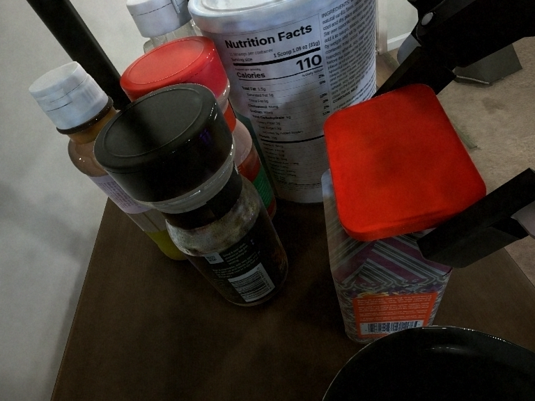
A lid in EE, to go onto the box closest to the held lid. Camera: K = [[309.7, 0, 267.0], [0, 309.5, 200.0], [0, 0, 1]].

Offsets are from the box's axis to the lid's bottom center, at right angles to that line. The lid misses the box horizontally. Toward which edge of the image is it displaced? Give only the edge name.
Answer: right
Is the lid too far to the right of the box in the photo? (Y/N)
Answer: Y
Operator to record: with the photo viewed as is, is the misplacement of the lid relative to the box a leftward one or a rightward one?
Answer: Rightward
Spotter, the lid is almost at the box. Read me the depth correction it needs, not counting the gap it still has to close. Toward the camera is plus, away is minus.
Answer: +7.6 mm
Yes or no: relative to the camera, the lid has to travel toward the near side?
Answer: Yes
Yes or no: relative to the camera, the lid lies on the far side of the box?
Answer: Yes
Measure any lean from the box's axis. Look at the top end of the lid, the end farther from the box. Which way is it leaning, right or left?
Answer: Left
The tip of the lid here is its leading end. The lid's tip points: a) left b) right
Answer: b
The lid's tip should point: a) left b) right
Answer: a
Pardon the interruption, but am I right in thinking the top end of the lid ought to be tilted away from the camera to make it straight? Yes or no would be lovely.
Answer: Yes
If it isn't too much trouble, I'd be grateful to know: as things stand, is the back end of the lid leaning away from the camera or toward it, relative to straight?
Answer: Toward
